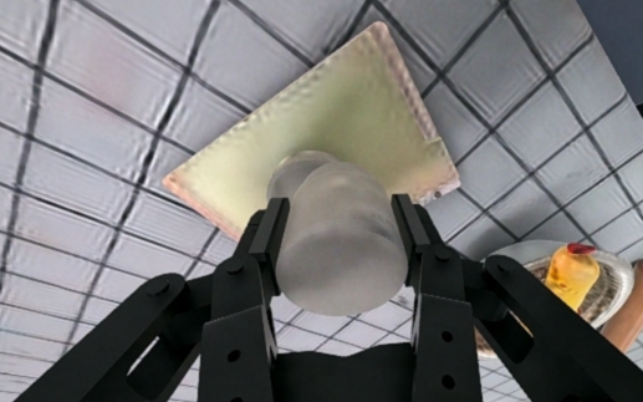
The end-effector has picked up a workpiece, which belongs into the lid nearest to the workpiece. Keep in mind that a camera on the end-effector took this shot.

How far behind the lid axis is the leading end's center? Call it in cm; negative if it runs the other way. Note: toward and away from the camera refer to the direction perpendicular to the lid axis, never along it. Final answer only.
-0.39
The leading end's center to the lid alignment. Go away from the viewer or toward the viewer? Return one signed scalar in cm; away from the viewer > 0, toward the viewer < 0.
0.39
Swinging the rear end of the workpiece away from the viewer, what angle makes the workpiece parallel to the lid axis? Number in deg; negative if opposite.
0.1
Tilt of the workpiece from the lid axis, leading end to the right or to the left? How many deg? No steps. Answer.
Right, 0.1°
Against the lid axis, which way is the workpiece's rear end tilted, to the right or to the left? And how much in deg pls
Left, 0.1°
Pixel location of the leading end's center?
[341, 198]
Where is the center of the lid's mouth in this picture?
[312, 200]
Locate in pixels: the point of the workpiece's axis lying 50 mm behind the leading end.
[343, 271]
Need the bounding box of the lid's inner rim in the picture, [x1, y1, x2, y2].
[270, 164, 352, 231]
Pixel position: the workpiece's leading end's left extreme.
[300, 196]
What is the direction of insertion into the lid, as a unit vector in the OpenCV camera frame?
[-0.11, -0.57, 0.82]
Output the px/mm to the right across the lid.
1.9
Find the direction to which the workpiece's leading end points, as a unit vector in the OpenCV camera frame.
[-0.10, -0.56, 0.82]
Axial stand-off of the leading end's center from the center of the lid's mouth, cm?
0.23 cm
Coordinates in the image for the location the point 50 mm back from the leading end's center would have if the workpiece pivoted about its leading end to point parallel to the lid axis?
[344, 271]
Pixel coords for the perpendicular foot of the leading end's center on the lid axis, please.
[312, 203]
